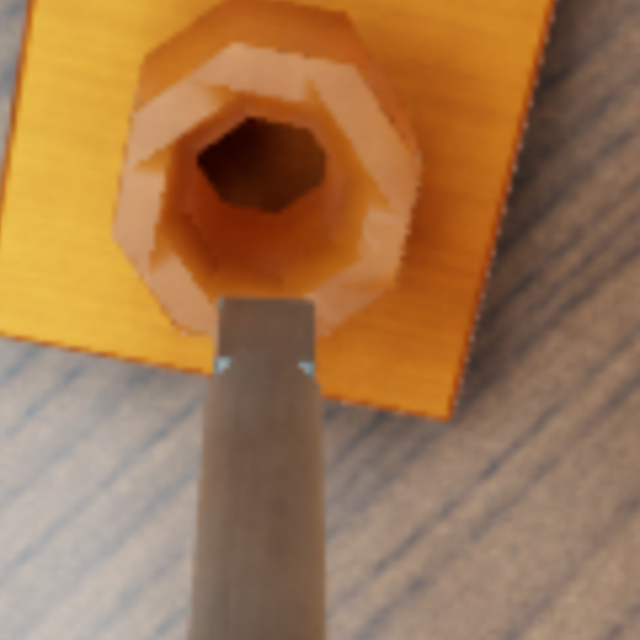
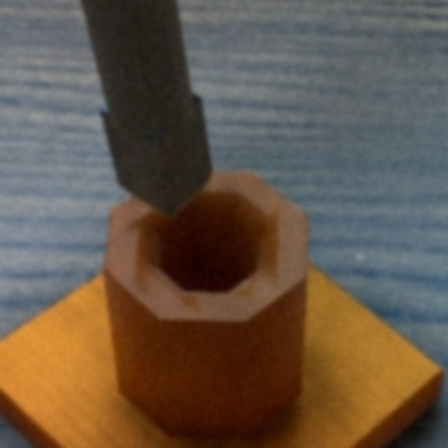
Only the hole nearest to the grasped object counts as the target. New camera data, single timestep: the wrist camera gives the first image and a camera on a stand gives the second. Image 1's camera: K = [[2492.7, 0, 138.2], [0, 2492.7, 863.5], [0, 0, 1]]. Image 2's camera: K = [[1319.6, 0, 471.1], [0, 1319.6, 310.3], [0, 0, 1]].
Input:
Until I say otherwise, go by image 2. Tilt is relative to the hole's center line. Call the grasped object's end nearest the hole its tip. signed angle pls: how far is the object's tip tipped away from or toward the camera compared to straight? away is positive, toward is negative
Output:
+4°

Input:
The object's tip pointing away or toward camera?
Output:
away

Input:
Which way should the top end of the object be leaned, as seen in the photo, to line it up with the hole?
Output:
Right

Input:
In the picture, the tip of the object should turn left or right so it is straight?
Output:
left

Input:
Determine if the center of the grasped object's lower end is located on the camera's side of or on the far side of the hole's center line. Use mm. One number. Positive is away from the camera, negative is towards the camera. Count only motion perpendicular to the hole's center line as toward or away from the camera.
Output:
-5.6

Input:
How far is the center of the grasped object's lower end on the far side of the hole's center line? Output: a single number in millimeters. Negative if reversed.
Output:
-5.6
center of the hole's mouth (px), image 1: [264, 202]
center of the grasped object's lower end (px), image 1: [264, 330]
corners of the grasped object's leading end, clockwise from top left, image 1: [224, 289], [308, 292], [303, 371], [221, 368]
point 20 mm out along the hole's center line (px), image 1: [265, 257]
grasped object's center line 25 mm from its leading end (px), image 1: [261, 455]
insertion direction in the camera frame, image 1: [0.04, -0.46, 0.89]
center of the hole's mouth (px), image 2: [208, 241]
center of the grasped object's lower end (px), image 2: [168, 192]
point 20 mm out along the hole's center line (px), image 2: [204, 133]
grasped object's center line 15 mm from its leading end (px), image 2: [152, 108]
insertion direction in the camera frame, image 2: [-0.13, 0.61, 0.78]
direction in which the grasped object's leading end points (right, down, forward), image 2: [-0.07, 0.54, 0.84]
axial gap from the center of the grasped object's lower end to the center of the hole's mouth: 15.8 mm
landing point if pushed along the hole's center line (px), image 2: [174, 276]
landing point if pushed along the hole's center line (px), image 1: [263, 282]

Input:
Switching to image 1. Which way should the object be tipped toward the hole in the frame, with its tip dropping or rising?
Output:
dropping

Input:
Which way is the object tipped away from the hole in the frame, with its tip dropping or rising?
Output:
rising
